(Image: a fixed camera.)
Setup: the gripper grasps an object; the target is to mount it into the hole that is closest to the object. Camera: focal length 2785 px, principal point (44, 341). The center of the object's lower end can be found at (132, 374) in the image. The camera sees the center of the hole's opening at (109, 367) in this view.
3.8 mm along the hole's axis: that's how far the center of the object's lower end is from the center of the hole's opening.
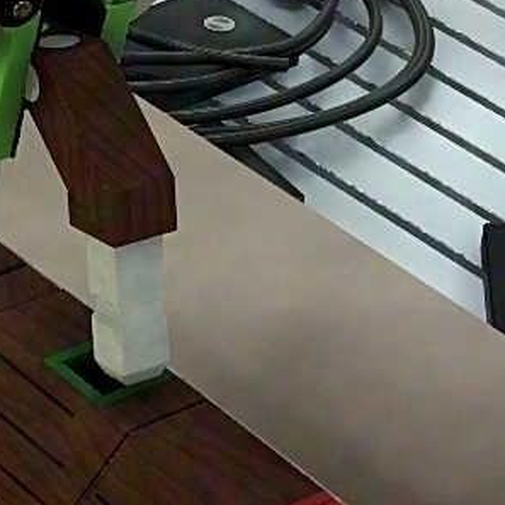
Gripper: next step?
Tilt the object's top 7° right and 11° towards the camera, pivoting on its bottom. Turn it 6° counterclockwise, as seen from its top. Shift the object 5.2 mm left and 7.6 mm away from the camera. Then slide it straight in.
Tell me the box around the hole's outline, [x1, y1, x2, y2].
[64, 342, 154, 393]
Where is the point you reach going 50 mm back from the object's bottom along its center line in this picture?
(118, 156)
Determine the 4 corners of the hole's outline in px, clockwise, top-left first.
(64, 362), (115, 342), (154, 372), (103, 393)
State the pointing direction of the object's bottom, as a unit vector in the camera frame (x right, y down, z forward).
[0.07, 0.92, 0.40]
